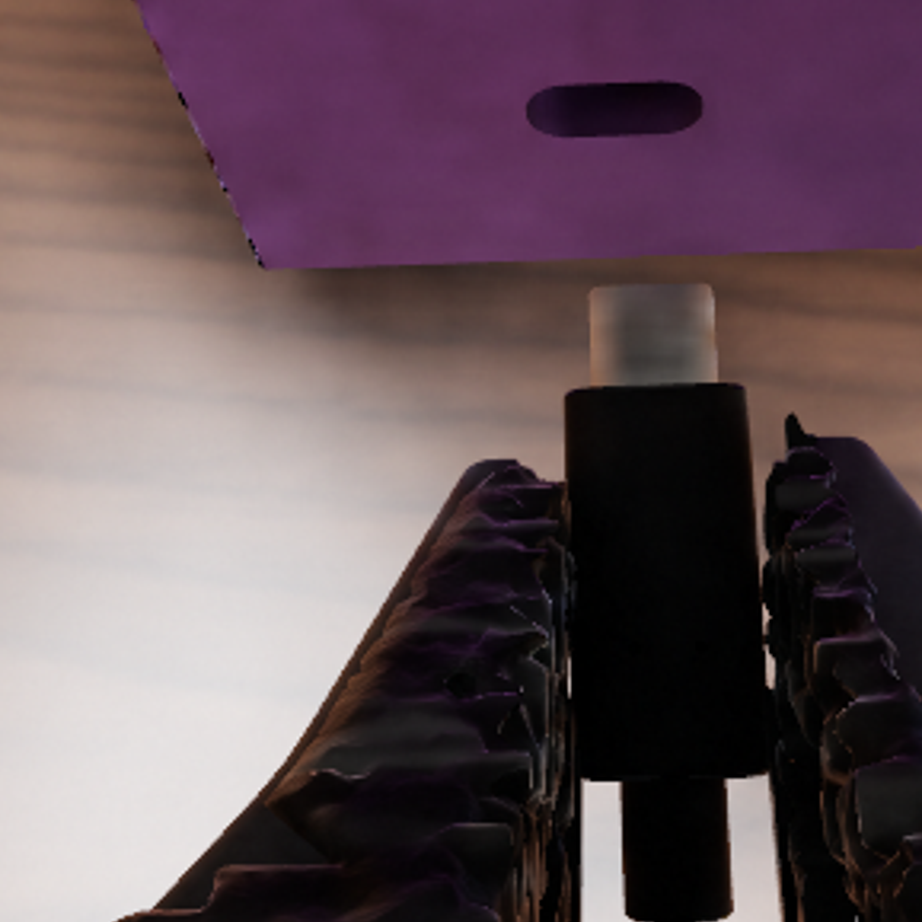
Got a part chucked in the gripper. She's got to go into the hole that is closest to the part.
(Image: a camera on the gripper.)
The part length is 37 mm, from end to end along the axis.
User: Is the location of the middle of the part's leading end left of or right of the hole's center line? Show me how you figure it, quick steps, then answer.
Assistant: Leading end at (650, 287), hole at (614, 110)
Gap along the axis ≈ 15.2 mm
Pushed straight in, it lands at (640, 95)
Its miss has a component of 27.0 px right
Scale that way ≈ 13.66 px/mm
Offset = 27.0 / 13.66 = 2.0 mm
=> Right

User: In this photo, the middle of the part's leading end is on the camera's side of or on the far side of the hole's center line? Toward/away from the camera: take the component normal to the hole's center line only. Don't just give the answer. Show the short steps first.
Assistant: Leading end at (650, 287), hole at (614, 110)
Gap along the axis ≈ 15.2 mm
Pushed straight in, it lands at (640, 95)
Its miss has a component of 13.9 px towards the camera
Scale that way ≈ 7.28 px/mm
Offset = 13.9 / 7.28 = 1.9 mm
=> Camera's side

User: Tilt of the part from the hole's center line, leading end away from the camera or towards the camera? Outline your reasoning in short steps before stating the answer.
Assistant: If it were straight, the part would be seen about 65° from end-on
It's seen about 79° from end-on
Its rear end leans 79 - 65 = 14° away from the camera, so its leading end points towards the camera
=> Towards

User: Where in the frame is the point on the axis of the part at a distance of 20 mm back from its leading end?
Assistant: (665, 609)

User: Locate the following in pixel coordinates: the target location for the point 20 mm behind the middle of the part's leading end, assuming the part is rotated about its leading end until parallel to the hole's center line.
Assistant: (665, 598)
